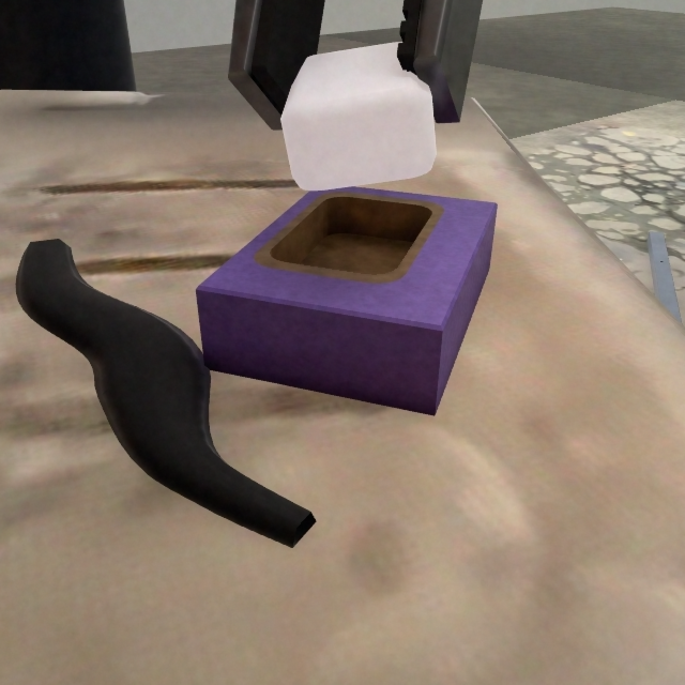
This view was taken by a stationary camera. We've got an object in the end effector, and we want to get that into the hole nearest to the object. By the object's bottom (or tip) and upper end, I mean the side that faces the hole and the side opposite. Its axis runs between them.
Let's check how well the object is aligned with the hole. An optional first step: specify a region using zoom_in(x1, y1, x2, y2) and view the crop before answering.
zoom_in(180, 20, 530, 370)
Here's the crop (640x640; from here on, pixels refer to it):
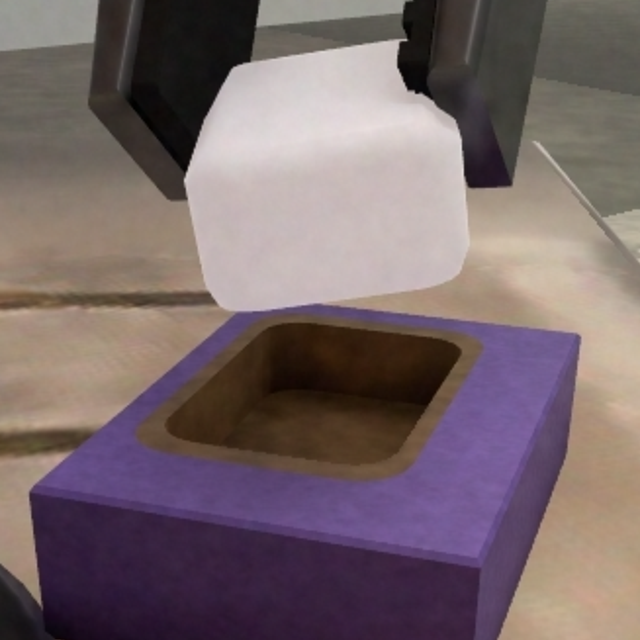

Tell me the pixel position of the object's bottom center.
(339, 240)

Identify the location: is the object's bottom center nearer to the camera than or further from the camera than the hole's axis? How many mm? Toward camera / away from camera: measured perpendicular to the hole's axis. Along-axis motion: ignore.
nearer, 5.0 mm

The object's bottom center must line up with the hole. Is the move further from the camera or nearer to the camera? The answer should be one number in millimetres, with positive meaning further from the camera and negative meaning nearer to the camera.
+5.0

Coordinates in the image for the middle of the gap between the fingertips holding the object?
(306, 124)

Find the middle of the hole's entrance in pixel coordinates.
(323, 384)

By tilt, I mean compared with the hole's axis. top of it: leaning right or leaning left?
left

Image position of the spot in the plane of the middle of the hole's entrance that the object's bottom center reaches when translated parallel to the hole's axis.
(336, 401)

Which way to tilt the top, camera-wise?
Away from the camera.

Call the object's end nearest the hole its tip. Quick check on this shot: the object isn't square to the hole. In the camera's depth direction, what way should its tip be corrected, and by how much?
Toward the camera, 4°

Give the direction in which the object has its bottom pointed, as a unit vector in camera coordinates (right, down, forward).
[0.15, 0.82, 0.56]

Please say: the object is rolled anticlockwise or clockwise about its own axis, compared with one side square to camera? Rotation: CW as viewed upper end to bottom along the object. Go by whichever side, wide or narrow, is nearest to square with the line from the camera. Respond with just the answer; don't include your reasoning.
clockwise

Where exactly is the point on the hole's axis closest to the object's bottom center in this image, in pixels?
(325, 228)

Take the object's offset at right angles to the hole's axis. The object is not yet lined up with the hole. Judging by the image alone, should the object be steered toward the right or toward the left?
Toward the left

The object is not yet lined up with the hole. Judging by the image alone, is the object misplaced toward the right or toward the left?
Toward the right

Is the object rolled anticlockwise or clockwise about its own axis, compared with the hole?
anticlockwise

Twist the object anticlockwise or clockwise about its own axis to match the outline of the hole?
clockwise
